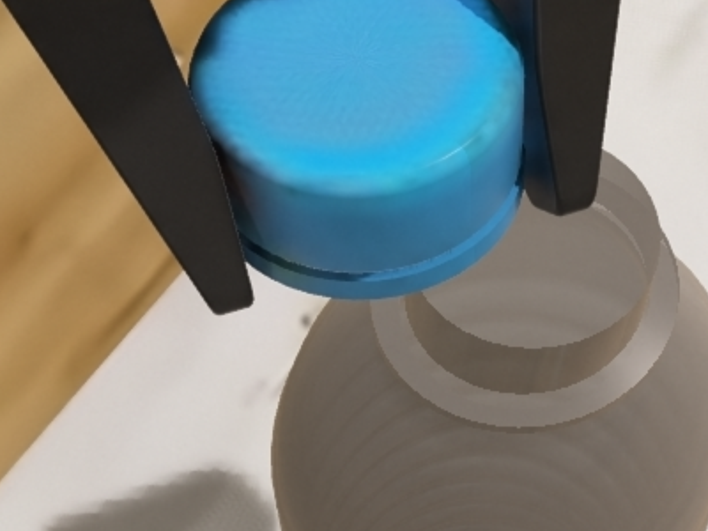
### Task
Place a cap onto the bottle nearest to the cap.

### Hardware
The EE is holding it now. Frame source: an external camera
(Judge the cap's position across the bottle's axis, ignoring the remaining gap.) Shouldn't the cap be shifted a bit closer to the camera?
Yes
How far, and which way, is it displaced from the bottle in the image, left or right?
16.4 mm left
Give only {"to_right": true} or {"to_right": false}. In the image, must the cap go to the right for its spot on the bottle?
{"to_right": true}
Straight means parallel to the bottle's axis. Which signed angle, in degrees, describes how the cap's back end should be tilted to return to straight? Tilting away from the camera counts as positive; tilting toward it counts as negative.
-6°
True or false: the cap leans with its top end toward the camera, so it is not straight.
False
